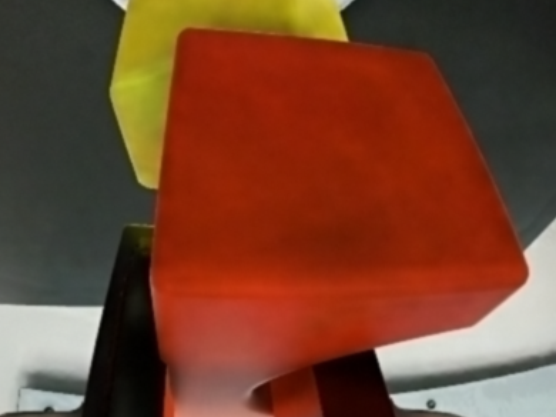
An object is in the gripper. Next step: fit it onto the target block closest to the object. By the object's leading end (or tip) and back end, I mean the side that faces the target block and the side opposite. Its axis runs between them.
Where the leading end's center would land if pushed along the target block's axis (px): (267, 164)
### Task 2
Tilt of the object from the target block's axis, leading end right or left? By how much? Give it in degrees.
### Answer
Left, 1 degree
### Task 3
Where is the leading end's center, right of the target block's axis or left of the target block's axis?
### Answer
Right
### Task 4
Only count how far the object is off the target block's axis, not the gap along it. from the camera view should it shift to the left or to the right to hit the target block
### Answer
to the left
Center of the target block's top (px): (241, 143)
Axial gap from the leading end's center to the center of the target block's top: 7 mm
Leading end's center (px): (269, 201)
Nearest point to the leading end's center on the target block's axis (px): (242, 182)
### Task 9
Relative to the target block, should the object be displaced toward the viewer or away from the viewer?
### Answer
Toward the viewer
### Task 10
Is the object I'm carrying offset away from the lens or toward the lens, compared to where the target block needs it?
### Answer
It's offset away from the lens.
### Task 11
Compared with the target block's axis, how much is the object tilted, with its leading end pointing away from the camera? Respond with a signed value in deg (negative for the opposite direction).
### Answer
8
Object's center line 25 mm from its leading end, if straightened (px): (279, 366)
